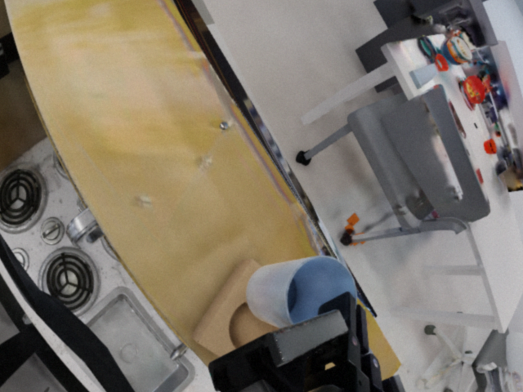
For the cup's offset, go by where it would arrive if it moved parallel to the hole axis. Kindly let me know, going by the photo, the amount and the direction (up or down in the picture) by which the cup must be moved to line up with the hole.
Down, 28.5 mm
